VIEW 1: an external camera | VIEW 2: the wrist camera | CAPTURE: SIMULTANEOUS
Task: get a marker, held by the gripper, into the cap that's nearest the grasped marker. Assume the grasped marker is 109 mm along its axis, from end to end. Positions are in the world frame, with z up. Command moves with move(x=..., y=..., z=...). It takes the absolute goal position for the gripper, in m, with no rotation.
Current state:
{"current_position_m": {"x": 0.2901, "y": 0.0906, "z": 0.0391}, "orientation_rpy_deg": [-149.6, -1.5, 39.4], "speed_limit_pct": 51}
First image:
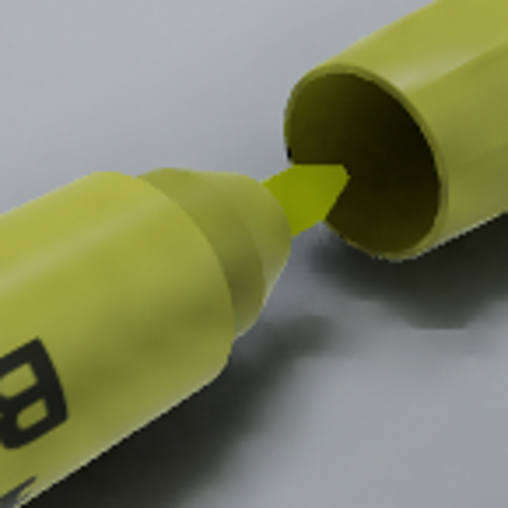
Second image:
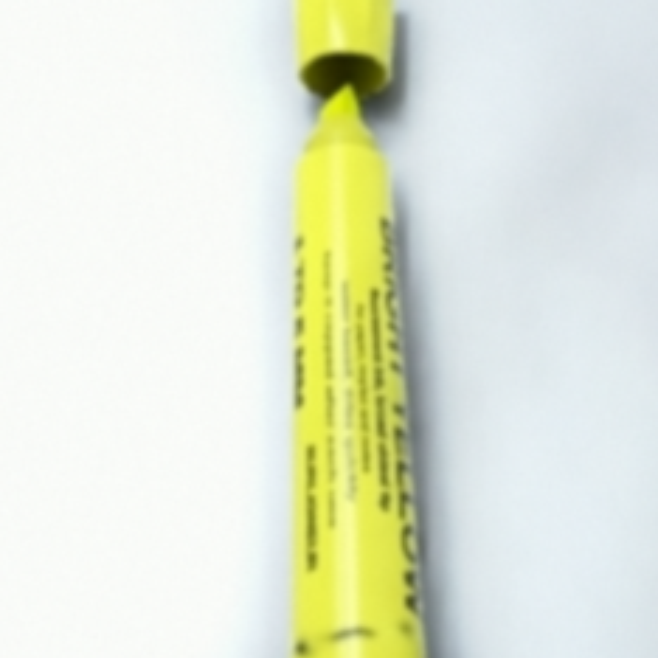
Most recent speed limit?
51%

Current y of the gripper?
0.0906
